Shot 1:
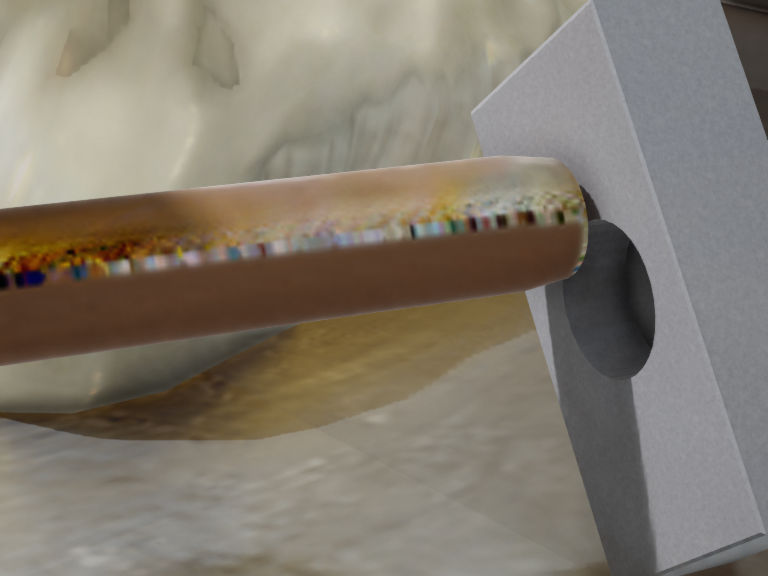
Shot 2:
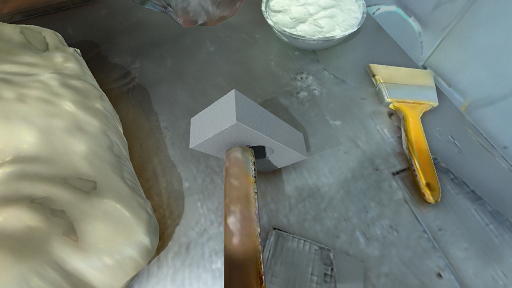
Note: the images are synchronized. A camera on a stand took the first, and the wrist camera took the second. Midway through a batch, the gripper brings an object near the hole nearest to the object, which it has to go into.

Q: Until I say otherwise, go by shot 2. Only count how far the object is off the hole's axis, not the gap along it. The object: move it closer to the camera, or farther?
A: Farther

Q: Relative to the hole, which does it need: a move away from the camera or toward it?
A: away

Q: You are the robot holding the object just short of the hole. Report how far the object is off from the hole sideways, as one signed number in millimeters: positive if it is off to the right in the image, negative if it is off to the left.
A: -15.6 mm

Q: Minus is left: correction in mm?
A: 15.6 mm

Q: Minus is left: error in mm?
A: -15.6 mm
